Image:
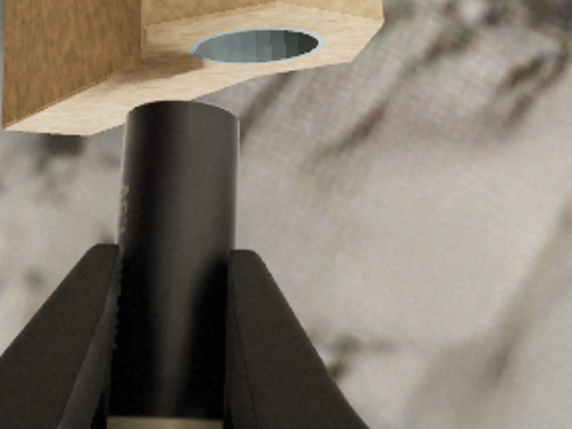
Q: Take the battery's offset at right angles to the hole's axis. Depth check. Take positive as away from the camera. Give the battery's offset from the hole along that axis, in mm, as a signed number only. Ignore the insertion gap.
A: +1.6

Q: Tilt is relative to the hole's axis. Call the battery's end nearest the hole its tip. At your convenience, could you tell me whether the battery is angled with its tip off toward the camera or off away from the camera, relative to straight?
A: Away

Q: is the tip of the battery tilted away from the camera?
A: yes

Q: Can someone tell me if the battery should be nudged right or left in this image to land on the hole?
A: It should be nudged right.

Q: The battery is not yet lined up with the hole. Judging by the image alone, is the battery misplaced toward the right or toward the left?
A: Toward the left

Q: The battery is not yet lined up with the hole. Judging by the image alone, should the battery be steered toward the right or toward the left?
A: Toward the right

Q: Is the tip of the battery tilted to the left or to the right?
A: The tip is tilted to the right.

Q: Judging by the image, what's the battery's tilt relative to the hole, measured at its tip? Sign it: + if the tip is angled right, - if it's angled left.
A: 5°
